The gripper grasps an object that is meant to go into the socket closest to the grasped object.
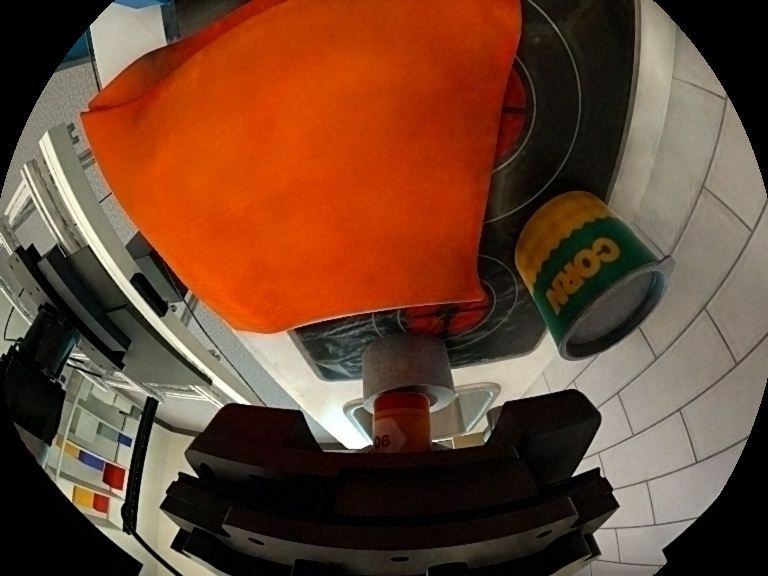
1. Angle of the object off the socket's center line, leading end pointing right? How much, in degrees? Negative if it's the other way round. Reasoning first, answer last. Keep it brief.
Leading end at (401, 400)
20 mm back along its center line: (402, 431)
If it were straight, that would be at (404, 431)
The difference has a component of 2.3 px left
At about 1.74 px/mm, that's 2.3 / 1.74 = 1.3 mm
Its back end leans asin(1.3 / 20) = 4° that way, so its leading end points right
Answer: +4
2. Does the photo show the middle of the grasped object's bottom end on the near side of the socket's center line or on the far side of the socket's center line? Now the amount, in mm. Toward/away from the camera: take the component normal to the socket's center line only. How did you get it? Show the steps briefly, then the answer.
Leading end at (401, 400), socket at (410, 403)
Gap along the axis ≈ 1.5 mm
Pushed straight in, it lands at (401, 398)
Its miss has a component of 6.7 px to the near side
Scale that way ≈ 0.53 px/mm
Offset = 6.7 / 0.53 = 12.6 mm
Answer: 12.6 mm to the near side
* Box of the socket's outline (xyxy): [381, 393, 438, 412]
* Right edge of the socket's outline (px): (438, 400)
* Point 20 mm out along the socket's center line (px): (413, 432)
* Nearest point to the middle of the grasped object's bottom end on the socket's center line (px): (410, 405)
